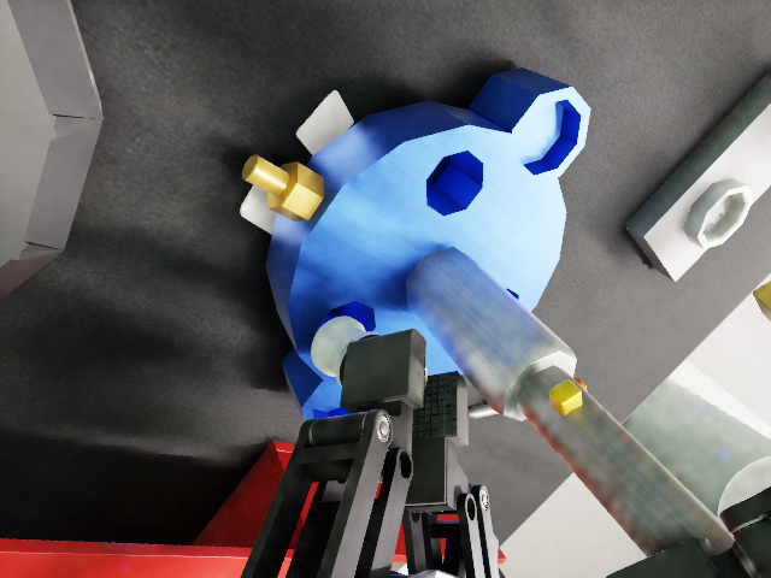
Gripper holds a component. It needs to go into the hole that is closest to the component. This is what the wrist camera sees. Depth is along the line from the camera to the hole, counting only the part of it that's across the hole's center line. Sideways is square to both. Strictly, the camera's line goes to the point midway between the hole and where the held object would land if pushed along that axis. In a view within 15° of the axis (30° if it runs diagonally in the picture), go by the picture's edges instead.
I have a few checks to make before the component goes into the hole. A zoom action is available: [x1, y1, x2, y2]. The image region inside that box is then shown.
[250, 230, 440, 420]
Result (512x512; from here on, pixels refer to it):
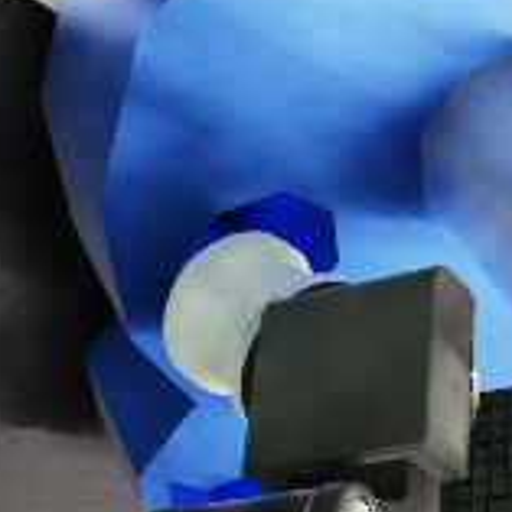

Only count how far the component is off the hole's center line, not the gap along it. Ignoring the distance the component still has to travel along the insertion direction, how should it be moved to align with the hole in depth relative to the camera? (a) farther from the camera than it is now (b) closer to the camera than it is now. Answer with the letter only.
a
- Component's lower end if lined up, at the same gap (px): (278, 289)
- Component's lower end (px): (226, 302)
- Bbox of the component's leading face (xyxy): [156, 226, 292, 376]
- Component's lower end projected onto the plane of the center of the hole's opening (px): (211, 276)

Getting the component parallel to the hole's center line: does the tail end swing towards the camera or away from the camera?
Away

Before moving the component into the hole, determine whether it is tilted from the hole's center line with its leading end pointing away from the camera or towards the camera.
Away
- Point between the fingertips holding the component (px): (438, 365)
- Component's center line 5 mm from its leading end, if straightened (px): (243, 330)
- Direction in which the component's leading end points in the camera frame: [-0.63, -0.32, 0.70]
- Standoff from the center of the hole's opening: 5 mm

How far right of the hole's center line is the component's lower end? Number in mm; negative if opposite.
-6

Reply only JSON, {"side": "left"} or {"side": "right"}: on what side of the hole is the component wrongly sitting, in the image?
{"side": "left"}

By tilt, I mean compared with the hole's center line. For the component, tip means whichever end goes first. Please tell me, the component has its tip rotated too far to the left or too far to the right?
Too far to the left.

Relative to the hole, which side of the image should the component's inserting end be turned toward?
Right
